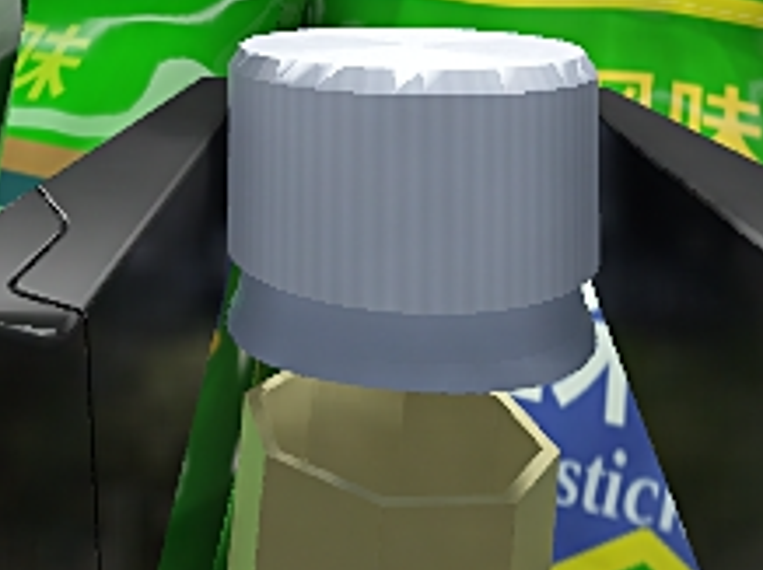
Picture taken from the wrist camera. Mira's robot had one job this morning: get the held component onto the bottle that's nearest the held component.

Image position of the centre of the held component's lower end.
(408, 307)
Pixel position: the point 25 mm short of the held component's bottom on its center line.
(408, 58)
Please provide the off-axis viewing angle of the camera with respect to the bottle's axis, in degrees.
66°
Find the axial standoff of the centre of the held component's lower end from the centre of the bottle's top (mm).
11.0 mm
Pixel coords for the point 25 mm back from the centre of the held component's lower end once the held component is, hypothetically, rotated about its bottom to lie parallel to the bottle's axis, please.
(429, 58)
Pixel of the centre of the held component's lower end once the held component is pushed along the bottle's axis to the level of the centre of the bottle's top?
(399, 419)
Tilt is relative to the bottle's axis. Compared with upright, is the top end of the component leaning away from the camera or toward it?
toward
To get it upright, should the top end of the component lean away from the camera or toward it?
away
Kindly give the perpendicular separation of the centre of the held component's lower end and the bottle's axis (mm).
0.4 mm
